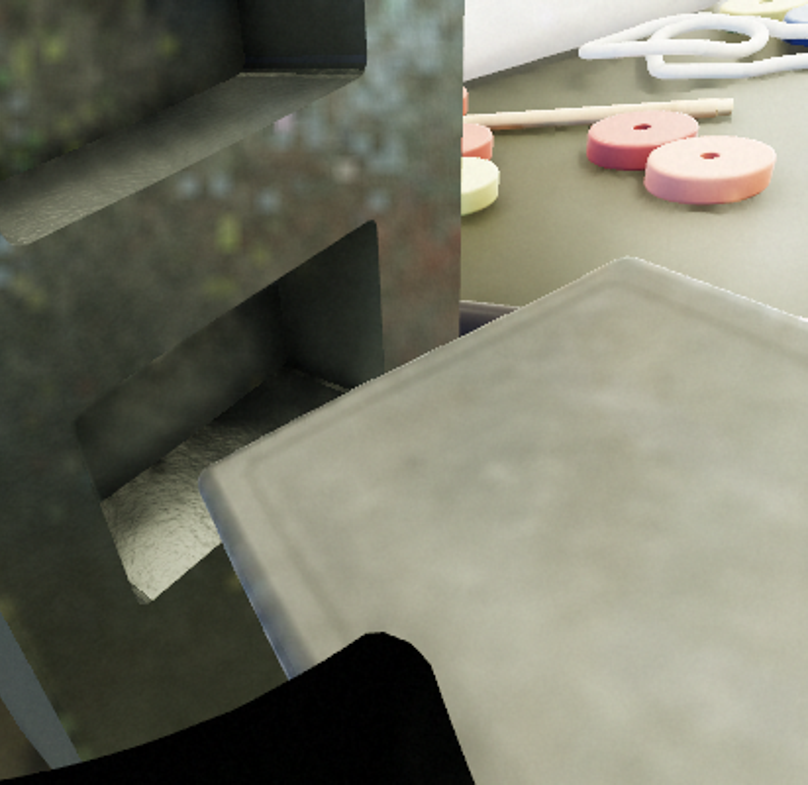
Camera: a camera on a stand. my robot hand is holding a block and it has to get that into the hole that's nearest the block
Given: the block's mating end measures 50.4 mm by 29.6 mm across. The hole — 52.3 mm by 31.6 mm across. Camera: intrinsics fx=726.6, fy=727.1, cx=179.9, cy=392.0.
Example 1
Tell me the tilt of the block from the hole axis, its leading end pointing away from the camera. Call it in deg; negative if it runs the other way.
19
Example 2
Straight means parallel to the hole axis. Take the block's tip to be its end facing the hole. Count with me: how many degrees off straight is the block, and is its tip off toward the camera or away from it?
19 degrees, away from the camera.
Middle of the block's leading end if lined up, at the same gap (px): [416, 476]
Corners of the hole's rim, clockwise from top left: [66, 417], [376, 213], [386, 399], [139, 613]
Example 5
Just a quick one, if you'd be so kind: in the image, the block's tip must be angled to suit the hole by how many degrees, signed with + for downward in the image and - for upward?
+17°
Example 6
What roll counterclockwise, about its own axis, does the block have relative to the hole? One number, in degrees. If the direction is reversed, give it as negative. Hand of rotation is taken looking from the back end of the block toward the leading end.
8
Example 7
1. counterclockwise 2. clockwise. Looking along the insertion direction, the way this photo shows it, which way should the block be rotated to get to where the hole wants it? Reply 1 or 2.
2
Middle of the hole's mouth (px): [261, 406]
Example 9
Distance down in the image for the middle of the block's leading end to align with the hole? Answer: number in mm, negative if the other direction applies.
2.7
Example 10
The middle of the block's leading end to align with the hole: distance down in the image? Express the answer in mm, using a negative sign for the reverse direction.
2.7
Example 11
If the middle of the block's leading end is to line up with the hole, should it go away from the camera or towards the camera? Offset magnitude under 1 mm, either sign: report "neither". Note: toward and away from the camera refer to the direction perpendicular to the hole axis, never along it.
Towards
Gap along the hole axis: 22.9 mm
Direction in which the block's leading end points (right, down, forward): [-0.29, -0.47, 0.83]
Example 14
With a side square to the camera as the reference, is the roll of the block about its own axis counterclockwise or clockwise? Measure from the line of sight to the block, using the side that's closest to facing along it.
Clockwise
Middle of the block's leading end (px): [432, 456]
